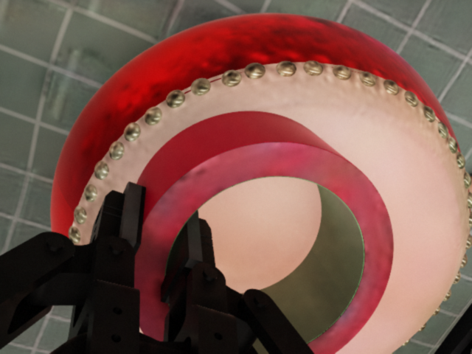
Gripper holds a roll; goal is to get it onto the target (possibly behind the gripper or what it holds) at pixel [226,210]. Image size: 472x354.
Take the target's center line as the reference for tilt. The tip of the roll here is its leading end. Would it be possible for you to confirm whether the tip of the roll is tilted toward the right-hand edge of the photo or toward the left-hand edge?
It is tilted toward the left-hand edge.
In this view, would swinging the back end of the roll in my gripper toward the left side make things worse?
No
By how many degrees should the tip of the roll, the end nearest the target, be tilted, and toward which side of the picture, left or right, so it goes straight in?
5.1° to the right
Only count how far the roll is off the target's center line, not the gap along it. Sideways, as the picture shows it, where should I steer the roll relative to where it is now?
Further left
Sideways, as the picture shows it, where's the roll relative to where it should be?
Too far right
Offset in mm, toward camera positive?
-1.2 mm
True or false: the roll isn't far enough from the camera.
False
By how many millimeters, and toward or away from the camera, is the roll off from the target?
1.2 mm away from the camera.
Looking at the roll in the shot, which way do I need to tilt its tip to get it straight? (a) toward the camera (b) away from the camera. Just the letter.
a
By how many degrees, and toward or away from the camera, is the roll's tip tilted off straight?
5.7 degrees, away from the camera.
